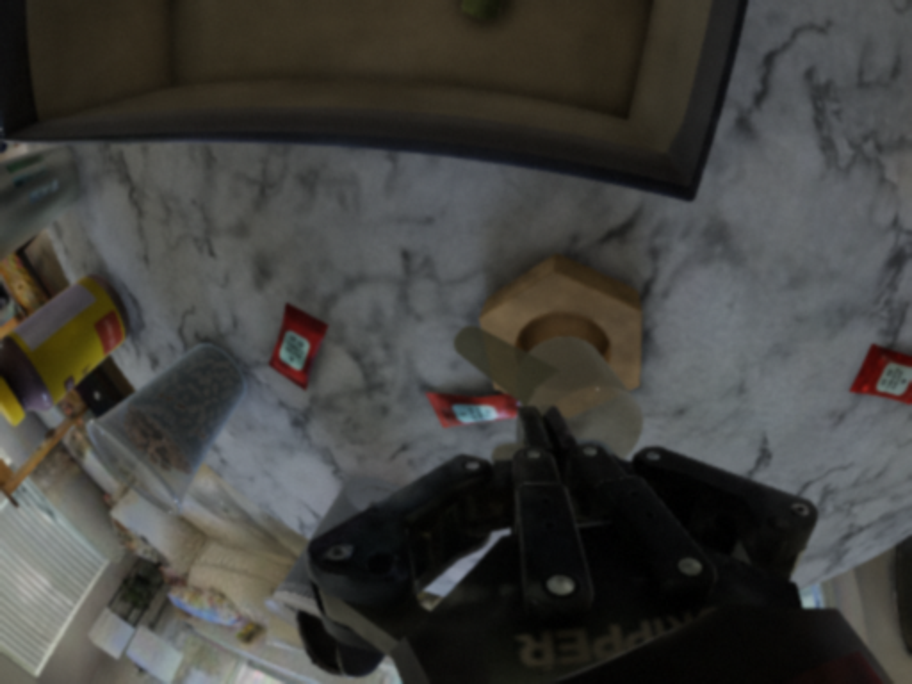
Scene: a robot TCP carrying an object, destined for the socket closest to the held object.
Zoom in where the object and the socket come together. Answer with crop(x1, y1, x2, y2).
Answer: crop(480, 260, 710, 490)
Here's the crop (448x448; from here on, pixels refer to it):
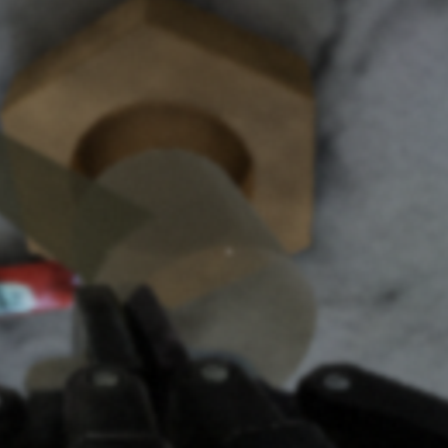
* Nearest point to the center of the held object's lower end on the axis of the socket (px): x=157, y=226
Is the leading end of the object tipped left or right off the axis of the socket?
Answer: Left
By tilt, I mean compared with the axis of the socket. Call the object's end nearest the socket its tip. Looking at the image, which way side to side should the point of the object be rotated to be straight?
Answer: Right
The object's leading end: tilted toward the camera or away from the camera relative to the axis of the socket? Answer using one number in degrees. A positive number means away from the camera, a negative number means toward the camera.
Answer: 10
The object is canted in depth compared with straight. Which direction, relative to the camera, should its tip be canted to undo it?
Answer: Toward the camera
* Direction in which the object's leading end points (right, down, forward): [-0.05, -0.42, 0.90]
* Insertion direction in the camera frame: [0.26, -0.57, 0.78]
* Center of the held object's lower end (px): x=155, y=226
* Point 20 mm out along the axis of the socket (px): x=156, y=230
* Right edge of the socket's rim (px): x=254, y=192
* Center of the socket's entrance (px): x=161, y=182
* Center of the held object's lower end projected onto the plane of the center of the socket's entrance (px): x=160, y=182
